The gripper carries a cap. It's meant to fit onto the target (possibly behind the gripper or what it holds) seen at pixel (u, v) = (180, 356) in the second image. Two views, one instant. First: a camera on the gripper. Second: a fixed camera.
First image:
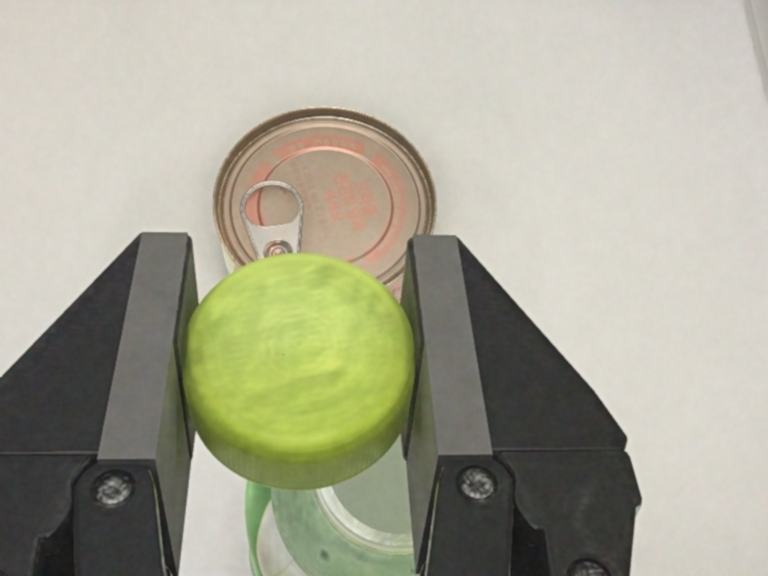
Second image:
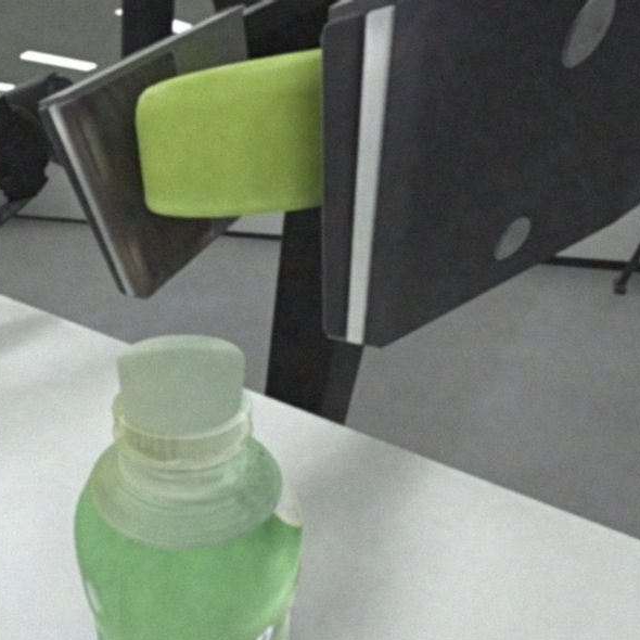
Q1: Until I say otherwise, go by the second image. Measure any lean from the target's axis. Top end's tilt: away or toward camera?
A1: toward
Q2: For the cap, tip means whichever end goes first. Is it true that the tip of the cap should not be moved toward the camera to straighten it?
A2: No
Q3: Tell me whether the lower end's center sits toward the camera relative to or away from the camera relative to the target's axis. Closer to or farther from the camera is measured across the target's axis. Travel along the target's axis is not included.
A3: toward
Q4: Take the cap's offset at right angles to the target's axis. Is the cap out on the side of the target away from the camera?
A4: No
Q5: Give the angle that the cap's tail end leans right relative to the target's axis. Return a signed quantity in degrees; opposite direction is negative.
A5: -5
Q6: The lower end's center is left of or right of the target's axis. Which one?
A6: right
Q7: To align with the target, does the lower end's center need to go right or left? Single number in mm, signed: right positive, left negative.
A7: -12.3
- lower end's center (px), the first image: (300, 383)
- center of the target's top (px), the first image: (404, 445)
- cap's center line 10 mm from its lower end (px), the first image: (299, 350)
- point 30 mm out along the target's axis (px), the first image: (423, 392)
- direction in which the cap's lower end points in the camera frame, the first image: [-0.06, 0.52, 0.85]
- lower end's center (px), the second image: (261, 189)
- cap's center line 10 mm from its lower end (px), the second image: (262, 90)
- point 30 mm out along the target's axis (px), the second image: (176, 183)
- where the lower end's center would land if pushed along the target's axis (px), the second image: (245, 384)
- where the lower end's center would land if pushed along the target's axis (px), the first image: (304, 437)
